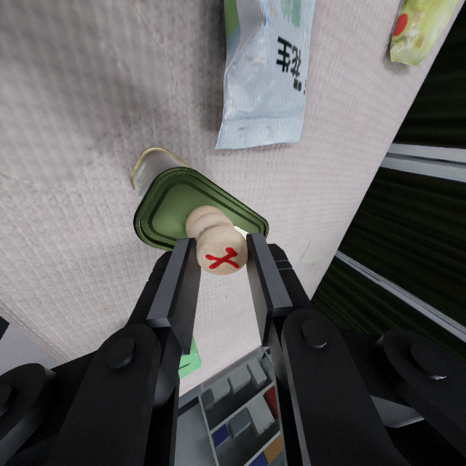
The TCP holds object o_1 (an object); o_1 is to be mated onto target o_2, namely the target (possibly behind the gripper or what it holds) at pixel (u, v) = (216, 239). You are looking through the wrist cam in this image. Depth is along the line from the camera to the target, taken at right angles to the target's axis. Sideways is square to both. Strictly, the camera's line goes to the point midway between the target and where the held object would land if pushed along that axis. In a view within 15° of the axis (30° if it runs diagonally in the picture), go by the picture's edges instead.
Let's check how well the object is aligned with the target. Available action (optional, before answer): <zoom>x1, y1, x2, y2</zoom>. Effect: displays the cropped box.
<zoom>160, 190, 260, 290</zoom>
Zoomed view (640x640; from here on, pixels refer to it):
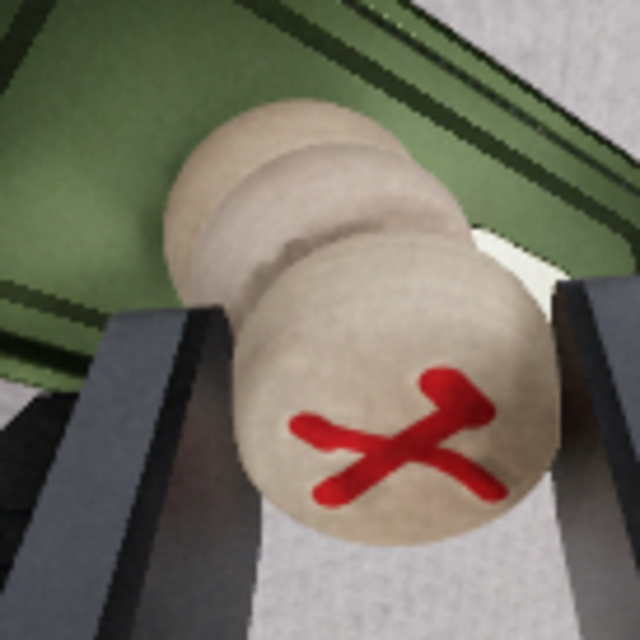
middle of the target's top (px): [362, 318]
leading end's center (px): [398, 352]
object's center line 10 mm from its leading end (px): [400, 439]
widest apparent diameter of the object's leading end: 304 px
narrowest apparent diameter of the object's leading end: 239 px
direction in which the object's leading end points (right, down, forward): [-0.07, -0.56, 0.83]
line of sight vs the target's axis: 42°
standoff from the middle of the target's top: 5.6 mm
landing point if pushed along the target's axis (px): [369, 314]
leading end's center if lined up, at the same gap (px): [391, 356]
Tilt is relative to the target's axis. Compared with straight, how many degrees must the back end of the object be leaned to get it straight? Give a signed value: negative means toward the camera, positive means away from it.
+12°
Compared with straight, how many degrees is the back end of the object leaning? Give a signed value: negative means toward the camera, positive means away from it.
-12°
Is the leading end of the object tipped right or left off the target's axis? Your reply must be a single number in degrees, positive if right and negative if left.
21
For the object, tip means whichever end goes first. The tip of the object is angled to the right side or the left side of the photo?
It is angled to the right side.
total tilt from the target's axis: 24°
